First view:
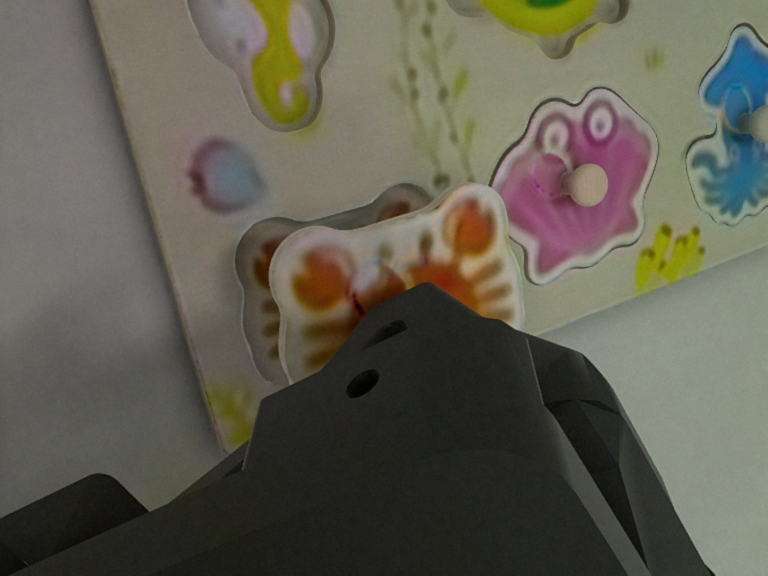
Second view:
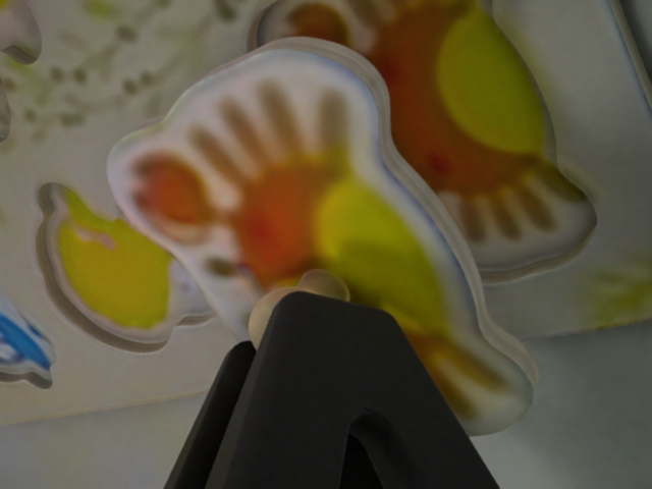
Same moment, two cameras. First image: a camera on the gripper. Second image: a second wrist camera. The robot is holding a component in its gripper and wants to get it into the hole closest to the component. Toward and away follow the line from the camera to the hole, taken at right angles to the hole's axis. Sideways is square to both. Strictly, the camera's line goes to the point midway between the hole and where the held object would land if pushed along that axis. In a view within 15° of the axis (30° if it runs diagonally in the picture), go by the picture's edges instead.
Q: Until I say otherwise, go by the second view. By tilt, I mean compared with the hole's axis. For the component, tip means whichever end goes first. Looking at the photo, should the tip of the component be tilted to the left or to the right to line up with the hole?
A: To the right.

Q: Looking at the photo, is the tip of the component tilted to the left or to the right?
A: To the left.

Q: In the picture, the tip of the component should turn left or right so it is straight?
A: right

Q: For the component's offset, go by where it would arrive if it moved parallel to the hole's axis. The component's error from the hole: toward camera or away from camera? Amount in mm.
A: Away from camera, 4 mm.

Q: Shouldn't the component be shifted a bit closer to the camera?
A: Yes

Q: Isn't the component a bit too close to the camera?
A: No
